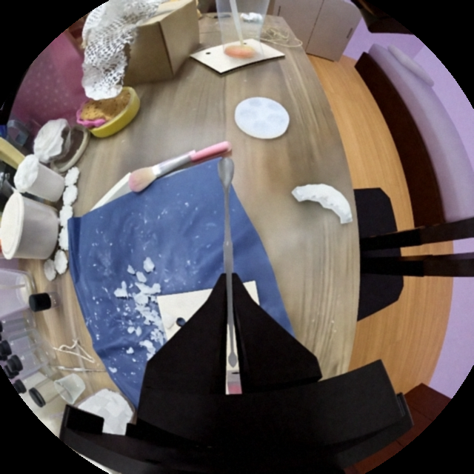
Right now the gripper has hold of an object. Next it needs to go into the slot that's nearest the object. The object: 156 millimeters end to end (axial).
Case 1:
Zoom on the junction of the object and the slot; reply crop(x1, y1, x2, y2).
crop(190, 320, 290, 420)
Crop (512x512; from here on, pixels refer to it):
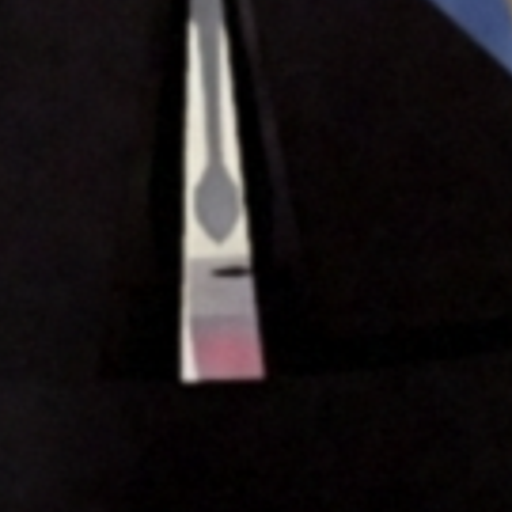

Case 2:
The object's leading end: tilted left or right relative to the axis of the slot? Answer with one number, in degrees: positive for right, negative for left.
-1

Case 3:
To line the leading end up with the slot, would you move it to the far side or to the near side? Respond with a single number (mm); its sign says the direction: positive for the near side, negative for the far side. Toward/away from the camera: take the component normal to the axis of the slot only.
-0.6

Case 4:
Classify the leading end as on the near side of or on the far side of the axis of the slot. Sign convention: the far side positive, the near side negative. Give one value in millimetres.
-0.6

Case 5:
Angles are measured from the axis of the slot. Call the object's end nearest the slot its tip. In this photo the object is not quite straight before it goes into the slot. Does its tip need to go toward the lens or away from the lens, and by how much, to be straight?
Away from the lens, 4°

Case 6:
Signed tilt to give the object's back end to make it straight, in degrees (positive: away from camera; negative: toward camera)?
-4°
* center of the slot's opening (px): (233, 272)
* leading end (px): (219, 245)
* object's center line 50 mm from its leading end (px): (208, 13)
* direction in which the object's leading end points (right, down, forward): [0.02, 0.99, 0.17]
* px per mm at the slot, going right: 5.9
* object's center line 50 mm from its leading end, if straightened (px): (202, 31)
